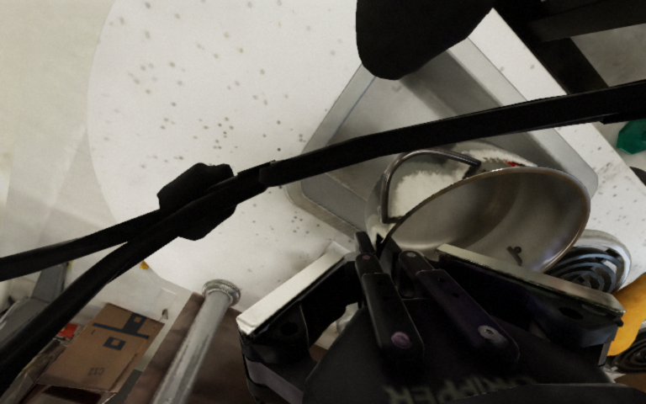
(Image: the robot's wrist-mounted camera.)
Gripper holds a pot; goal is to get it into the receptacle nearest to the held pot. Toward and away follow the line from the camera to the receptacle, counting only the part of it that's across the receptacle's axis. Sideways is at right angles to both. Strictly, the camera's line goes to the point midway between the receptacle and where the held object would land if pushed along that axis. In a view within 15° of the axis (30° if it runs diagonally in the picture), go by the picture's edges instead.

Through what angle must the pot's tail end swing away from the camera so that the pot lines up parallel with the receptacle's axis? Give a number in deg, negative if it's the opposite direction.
-9

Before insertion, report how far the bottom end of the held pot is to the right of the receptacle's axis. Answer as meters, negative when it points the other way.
-0.011

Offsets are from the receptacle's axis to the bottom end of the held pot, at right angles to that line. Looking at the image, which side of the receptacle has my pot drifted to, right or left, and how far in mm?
Left, 11 mm

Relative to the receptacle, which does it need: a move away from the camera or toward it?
away

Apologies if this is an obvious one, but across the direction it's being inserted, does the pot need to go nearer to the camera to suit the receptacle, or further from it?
further

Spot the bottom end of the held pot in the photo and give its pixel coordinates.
(431, 200)

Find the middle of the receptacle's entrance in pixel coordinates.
(440, 190)

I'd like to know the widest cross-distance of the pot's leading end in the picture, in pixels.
133

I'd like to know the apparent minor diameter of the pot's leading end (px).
90

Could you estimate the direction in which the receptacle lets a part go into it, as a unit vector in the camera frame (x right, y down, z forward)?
[0.01, -0.46, 0.89]

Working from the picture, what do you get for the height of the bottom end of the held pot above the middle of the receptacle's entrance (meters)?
0.024

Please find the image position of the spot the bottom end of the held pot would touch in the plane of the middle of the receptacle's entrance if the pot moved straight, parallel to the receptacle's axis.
(421, 188)
